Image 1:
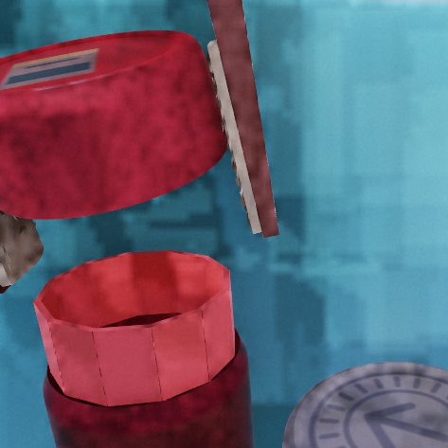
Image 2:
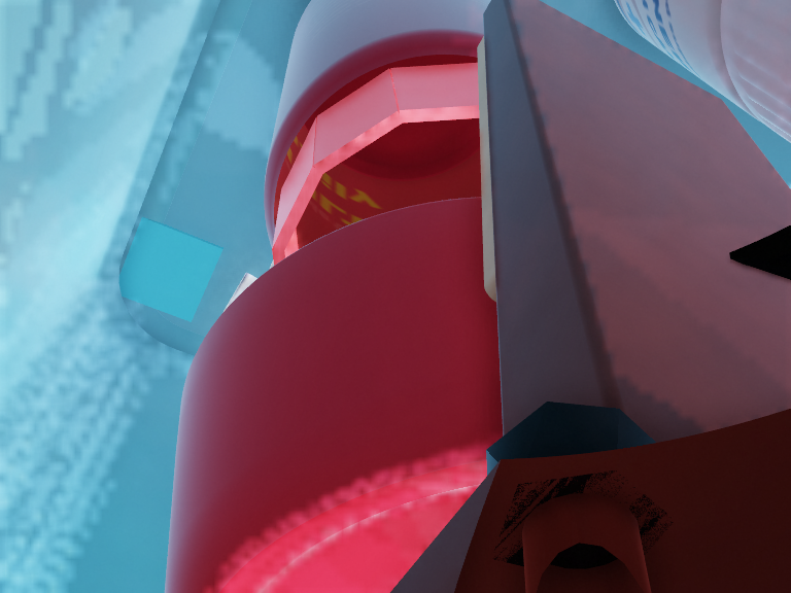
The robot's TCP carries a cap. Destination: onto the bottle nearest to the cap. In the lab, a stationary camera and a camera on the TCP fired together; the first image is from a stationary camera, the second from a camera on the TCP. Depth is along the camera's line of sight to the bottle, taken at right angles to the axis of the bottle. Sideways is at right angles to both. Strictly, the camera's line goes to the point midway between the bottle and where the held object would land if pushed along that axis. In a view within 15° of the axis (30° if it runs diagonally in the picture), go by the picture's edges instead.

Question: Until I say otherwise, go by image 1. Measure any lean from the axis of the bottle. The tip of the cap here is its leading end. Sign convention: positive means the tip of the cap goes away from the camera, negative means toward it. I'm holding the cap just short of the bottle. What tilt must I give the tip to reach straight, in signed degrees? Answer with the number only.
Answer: -6
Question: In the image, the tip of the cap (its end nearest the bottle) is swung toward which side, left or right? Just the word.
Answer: right
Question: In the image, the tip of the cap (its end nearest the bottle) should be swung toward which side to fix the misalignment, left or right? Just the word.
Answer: left
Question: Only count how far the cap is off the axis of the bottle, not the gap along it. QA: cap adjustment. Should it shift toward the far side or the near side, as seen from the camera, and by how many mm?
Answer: Near side, 2.7 mm
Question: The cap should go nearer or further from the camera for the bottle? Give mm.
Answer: Nearer, 2.7 mm.
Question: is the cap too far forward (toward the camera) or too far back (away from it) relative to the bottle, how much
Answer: too far back, 2.7 mm
